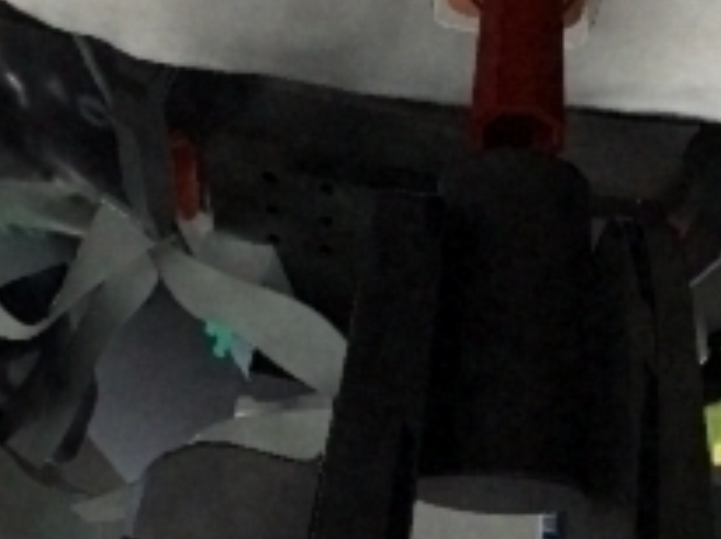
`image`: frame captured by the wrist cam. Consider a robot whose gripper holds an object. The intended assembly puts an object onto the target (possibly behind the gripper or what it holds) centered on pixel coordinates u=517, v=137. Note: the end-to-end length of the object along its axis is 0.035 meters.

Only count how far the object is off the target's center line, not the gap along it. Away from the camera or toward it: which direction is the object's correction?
Away from the camera.
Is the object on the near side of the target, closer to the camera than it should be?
Yes
